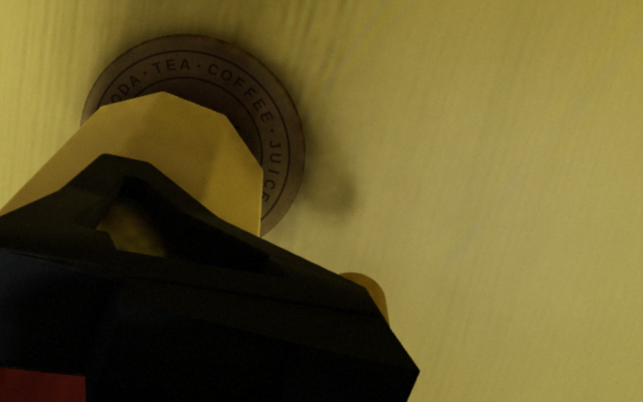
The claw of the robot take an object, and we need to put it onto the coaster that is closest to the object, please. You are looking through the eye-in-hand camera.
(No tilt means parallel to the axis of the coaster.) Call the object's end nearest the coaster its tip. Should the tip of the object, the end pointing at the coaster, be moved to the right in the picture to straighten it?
Yes
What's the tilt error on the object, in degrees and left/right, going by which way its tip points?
4° left
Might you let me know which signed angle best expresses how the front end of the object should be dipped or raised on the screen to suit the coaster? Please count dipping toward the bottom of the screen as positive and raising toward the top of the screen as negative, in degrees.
+2°
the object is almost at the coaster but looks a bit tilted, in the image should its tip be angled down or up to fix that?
its tip should be angled down.
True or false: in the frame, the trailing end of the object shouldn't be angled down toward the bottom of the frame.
True
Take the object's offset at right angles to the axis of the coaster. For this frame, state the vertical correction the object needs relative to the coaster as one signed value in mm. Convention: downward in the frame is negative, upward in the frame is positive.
+9.3 mm
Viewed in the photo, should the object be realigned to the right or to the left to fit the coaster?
Right
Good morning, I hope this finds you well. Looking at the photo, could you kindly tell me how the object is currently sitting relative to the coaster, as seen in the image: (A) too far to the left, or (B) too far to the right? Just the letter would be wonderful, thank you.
A
